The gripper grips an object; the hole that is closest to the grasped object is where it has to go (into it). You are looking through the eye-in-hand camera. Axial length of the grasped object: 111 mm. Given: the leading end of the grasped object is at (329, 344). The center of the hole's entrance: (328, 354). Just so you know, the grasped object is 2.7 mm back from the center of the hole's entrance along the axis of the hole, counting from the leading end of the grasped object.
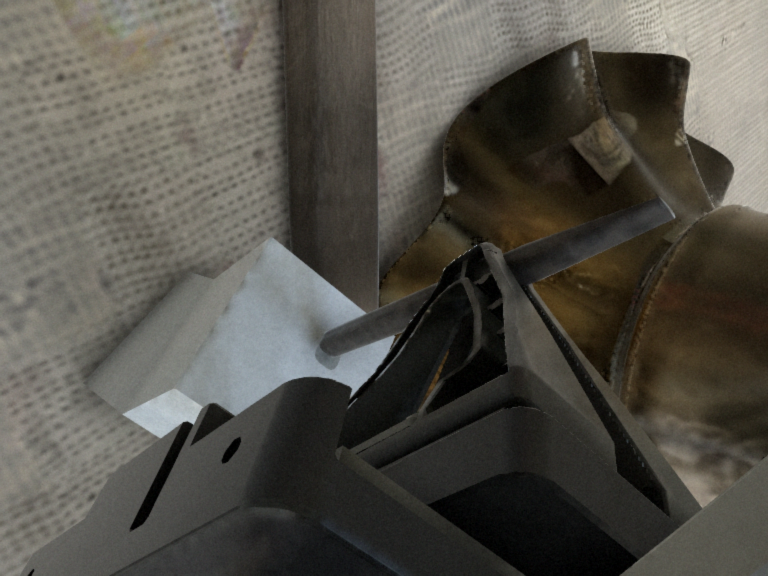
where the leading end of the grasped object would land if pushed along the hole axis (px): (324, 346)
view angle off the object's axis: 35.5°
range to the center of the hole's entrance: 20.7 cm
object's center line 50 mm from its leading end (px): (438, 300)
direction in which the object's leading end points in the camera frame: [-0.60, 0.28, 0.75]
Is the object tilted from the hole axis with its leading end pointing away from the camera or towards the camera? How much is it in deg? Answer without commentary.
towards, 0.3°
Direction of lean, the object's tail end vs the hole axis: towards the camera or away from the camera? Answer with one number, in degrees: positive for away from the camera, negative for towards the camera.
+0.3
